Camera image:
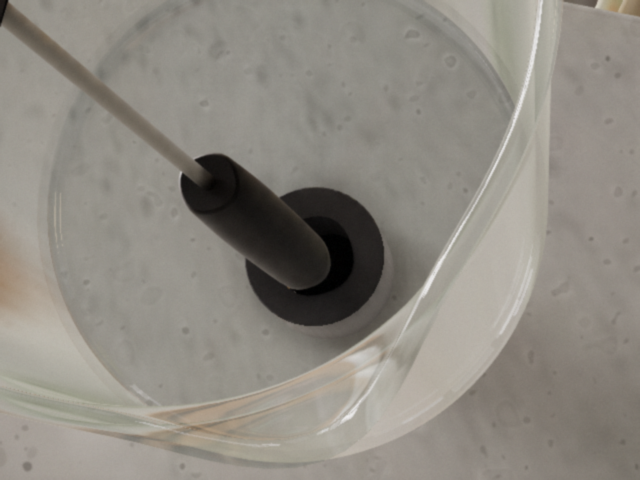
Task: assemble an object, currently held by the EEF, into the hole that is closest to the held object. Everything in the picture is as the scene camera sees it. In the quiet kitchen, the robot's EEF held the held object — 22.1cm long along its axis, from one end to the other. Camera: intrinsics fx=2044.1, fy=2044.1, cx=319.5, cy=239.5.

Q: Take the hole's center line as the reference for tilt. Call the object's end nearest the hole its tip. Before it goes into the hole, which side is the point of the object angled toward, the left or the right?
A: It's angled toward the right.
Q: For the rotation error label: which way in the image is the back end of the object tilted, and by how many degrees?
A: Left, 6°
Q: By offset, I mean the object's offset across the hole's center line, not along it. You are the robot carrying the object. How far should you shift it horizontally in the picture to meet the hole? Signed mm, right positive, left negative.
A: +1.7 mm
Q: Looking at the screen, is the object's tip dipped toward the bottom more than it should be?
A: Yes
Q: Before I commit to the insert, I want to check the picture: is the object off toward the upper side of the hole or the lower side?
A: It's off toward the lower side in the picture.
